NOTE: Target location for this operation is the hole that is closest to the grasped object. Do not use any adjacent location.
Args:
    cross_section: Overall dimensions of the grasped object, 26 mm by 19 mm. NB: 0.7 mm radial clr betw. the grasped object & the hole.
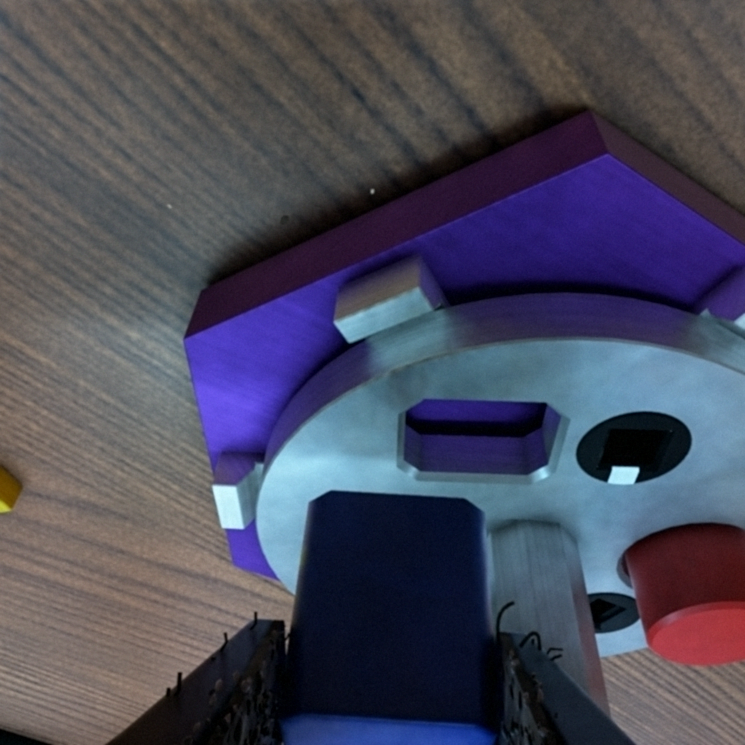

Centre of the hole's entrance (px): [479, 444]
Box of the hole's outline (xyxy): [399, 401, 565, 482]
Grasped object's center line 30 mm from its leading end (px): [386, 732]
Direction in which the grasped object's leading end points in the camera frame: [0.06, -0.70, 0.71]
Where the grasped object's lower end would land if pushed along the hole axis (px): [397, 424]

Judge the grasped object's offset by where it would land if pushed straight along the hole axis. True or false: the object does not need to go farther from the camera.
False

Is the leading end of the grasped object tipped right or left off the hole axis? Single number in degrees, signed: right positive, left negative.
1

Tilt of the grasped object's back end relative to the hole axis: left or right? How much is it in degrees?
Left, 1°

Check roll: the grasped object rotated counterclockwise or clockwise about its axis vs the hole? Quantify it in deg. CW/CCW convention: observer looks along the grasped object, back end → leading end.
Clockwise, 1°
